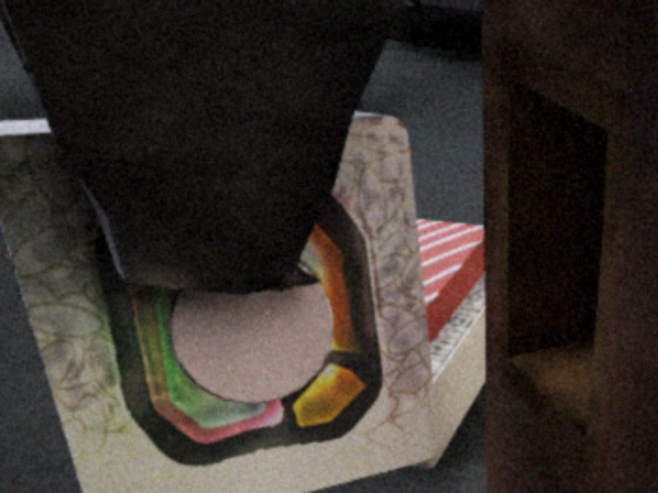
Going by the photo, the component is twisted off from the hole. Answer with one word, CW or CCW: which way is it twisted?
CCW
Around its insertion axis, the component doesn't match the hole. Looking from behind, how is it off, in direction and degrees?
Counter-clockwise by 12°
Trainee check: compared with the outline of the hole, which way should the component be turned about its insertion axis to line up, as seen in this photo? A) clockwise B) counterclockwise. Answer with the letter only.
A
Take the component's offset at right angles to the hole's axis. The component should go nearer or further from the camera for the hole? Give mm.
Nearer, 1 mm.
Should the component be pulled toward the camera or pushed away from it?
pulled
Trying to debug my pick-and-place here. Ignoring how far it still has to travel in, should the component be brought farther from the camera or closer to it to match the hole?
Closer
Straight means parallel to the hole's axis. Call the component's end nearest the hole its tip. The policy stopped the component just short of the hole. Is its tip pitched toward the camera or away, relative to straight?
Its tip is pitched away from the camera.
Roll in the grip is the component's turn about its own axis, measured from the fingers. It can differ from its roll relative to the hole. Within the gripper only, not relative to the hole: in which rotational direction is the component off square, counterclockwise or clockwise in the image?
Counterclockwise
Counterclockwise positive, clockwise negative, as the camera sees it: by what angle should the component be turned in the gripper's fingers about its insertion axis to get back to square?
-6°
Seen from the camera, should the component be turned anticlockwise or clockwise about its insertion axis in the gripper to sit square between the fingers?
Clockwise
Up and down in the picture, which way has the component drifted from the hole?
Up
